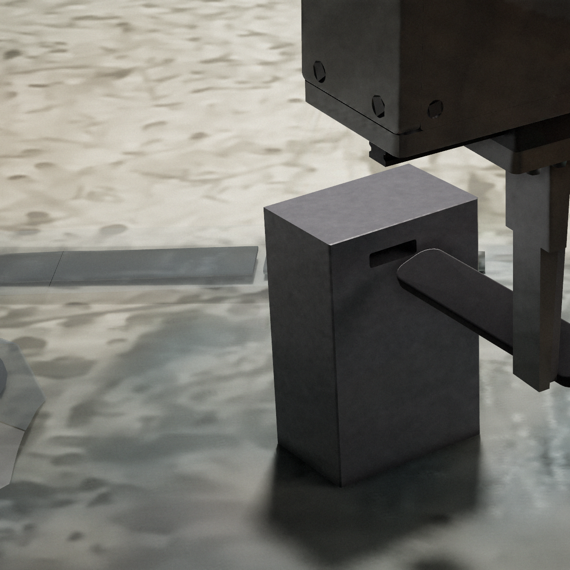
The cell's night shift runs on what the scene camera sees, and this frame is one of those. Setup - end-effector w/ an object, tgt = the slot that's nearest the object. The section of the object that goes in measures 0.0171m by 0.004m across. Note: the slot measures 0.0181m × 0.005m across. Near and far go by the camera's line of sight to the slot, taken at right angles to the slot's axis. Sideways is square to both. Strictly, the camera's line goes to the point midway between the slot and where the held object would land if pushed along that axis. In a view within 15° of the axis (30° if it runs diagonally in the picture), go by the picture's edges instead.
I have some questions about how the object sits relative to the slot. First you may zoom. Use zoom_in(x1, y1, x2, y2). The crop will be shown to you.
zoom_in(320, 180, 550, 410)
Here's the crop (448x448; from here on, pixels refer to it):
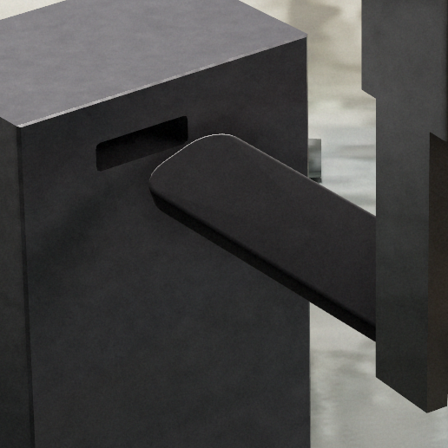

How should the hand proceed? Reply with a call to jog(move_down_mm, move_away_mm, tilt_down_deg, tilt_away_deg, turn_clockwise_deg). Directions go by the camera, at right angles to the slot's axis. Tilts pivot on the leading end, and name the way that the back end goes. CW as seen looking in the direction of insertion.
jog(0.2, 0.2, -1, 1, 19)

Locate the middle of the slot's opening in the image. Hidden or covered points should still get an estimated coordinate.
[142, 143]

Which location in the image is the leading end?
[178, 161]

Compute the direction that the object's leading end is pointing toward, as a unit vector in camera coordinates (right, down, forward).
[-0.52, -0.35, 0.78]

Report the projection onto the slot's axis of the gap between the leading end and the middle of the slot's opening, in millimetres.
10

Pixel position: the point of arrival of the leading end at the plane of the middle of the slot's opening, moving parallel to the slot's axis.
[142, 141]

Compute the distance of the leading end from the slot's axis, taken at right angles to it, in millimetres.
0
